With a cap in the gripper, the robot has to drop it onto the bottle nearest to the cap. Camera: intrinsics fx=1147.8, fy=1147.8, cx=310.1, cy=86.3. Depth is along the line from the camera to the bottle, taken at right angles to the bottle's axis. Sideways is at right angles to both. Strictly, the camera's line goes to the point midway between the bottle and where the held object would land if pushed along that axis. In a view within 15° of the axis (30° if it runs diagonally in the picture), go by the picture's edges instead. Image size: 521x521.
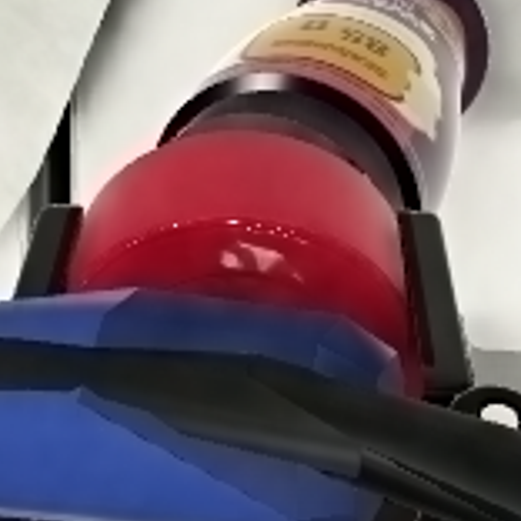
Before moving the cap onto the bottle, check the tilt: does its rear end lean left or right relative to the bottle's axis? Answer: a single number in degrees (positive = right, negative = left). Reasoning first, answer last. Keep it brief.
Leading end at (242, 267)
10 mm back along its center line: (239, 312)
If it were straight, that would be at (220, 299)
The difference has a component of 22.4 px right
At about 6.99 px/mm, that's 22.4 / 6.99 = 3.2 mm
Its rear end leans asin(3.2 / 10) = 19° that way, so its leading end points left
Final answer: 19

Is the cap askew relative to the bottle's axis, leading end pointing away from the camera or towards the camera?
Towards

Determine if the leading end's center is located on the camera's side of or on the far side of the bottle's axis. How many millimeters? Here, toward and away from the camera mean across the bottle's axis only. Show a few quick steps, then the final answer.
Leading end at (242, 267), bottle at (261, 237)
Gap along the axis ≈ 10.0 mm
Pushed straight on, it lands at (261, 238)
Its miss has a component of 0.5 px away from the camera
Scale that way ≈ 5.41 px/mm
Offset = 0.5 / 5.41 = 0.1 mm
Final answer: Far side, 0.1 mm

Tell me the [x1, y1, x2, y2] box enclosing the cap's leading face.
[77, 129, 406, 386]

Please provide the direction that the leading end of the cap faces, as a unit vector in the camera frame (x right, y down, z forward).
[-0.01, -0.51, 0.86]
